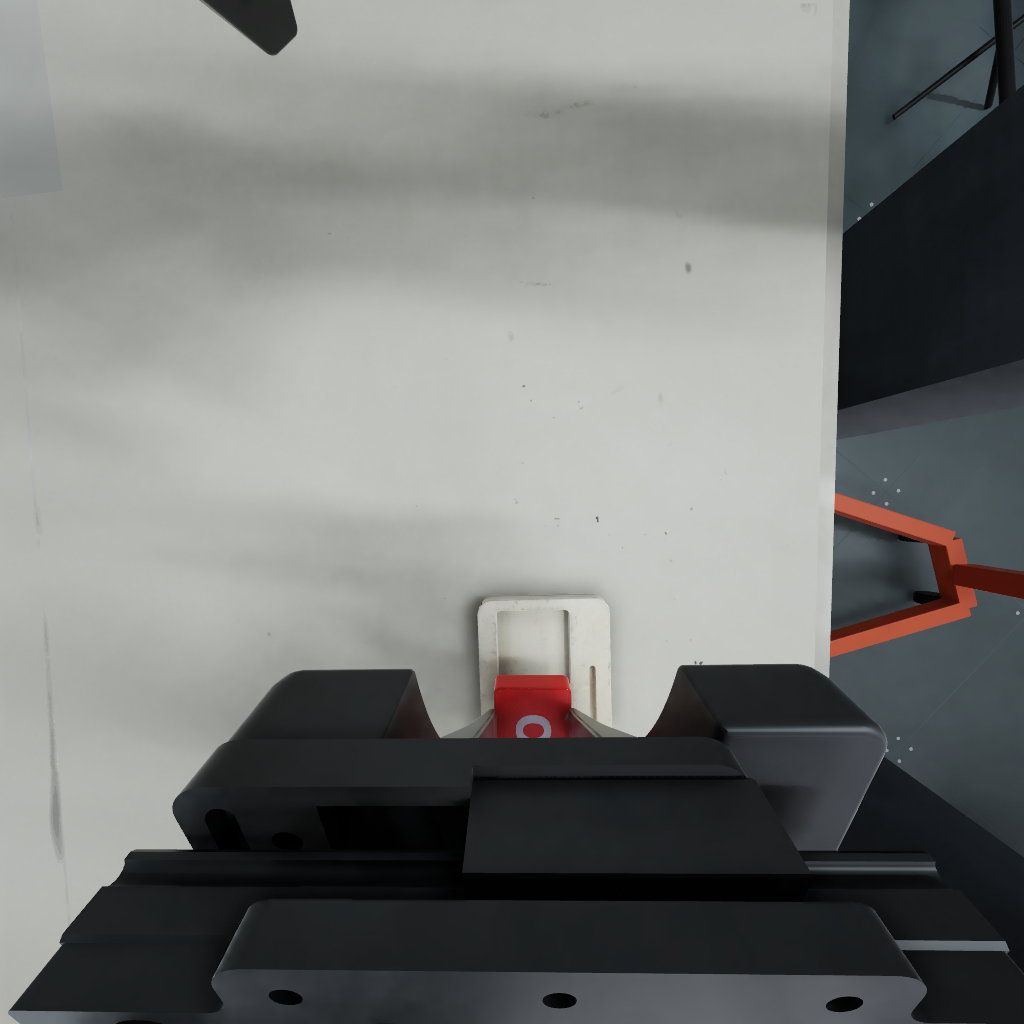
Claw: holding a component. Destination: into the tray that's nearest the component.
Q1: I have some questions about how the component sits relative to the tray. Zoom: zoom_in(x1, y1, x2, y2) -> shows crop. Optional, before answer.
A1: zoom_in(360, 510, 700, 850)
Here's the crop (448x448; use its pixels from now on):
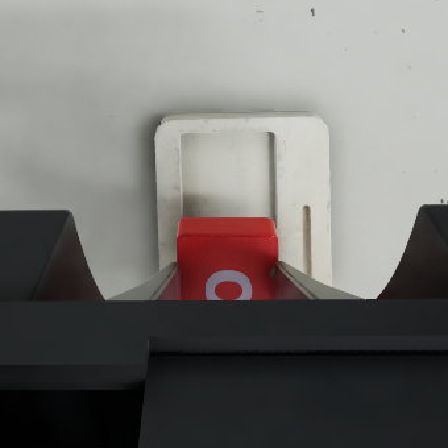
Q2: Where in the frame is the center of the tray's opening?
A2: (230, 228)
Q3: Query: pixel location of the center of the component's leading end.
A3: (226, 262)
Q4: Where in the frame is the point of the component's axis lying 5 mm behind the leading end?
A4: (227, 272)
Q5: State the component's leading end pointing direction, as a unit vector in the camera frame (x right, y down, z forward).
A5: [0.02, -0.12, 0.99]
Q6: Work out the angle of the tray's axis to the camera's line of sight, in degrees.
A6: 29°
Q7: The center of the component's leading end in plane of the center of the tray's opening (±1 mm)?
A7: No
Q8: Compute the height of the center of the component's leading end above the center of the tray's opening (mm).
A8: 12.1 mm
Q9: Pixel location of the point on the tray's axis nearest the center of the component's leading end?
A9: (231, 247)
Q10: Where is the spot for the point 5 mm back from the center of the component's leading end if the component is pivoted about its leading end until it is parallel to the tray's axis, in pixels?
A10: (227, 271)
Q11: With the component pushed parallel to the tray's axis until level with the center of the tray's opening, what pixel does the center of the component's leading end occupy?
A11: (225, 241)
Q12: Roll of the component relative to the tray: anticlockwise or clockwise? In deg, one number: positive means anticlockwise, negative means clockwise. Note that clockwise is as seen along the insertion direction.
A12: -1
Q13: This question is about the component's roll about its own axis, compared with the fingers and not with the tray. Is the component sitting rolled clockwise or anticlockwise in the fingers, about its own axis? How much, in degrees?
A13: Clockwise, 1°
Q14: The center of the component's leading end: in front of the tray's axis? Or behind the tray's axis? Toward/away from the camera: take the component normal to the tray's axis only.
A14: Behind
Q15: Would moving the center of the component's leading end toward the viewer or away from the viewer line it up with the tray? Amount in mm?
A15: Toward, 4.8 mm
